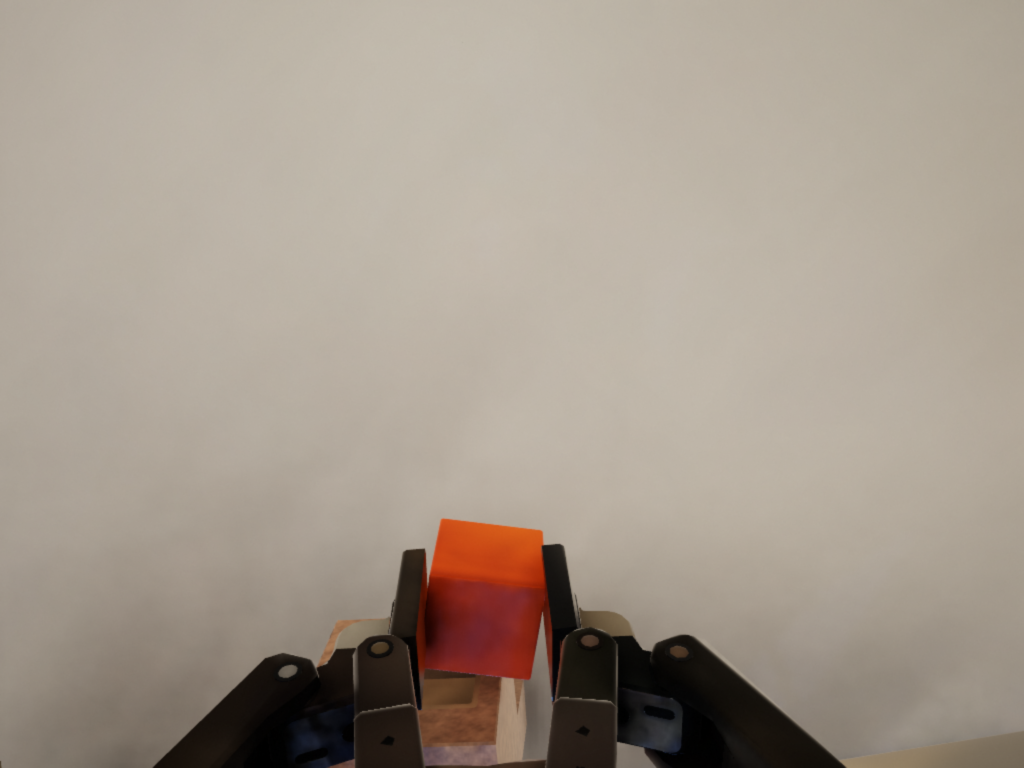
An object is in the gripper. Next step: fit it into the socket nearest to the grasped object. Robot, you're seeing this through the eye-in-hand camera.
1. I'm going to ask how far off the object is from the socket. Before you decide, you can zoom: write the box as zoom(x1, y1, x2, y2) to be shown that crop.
zoom(190, 288, 670, 768)
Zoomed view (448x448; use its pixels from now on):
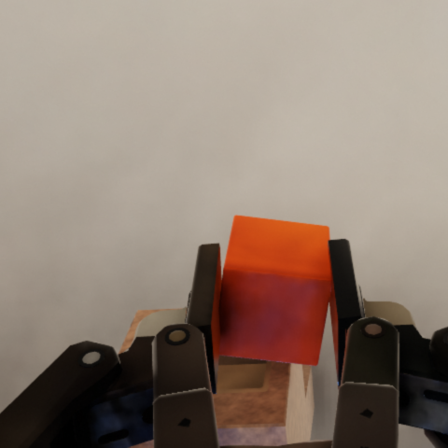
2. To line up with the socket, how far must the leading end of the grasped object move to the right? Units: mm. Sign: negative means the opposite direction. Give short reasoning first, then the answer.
Leading end at [268, 327], socket at [218, 353]
Gap along the axis ≈ 14.3 mm
Pushed straight in, it lands at [272, 366]
Its miss has a component of 52.4 px to the right
Scale that way ≈ 3.2 px/mm
Offset = 52.4 / 3.2 = 16.4 mm
Answer: -16.4
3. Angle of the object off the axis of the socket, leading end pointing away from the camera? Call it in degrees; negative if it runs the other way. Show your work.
If it were straight, the object would be seen about 54° from end-on
It's seen about 52° from end-on
Its tail end leans 54 - 52 = 2° nearer to the camera, so its leading end points further from the camera
Answer: +2
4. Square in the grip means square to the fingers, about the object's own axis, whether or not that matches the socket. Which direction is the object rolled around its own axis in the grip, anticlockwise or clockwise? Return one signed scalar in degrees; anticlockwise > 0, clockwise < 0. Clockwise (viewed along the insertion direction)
-3
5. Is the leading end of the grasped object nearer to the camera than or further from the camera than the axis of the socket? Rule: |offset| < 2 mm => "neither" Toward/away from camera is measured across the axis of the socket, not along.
Nearer
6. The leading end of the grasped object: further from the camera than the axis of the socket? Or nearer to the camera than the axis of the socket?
Nearer
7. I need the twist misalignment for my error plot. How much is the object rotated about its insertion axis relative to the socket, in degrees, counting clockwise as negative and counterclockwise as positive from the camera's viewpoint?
2°
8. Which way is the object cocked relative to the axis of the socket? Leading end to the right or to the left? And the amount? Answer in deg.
Left, 12°
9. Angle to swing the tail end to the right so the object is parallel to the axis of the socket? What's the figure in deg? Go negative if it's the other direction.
-12
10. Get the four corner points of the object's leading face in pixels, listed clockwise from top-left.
[224, 292], [316, 303], [318, 367], [213, 355]
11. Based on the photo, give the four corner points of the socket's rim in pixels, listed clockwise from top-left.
[179, 324], [272, 320], [263, 388], [157, 391]
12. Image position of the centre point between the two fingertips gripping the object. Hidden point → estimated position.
[274, 270]
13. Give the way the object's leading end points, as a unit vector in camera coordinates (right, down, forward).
[-0.13, 0.94, 0.32]
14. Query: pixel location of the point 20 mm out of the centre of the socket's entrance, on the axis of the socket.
[210, 300]
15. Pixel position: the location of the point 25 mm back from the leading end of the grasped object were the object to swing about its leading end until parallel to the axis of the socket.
[260, 255]
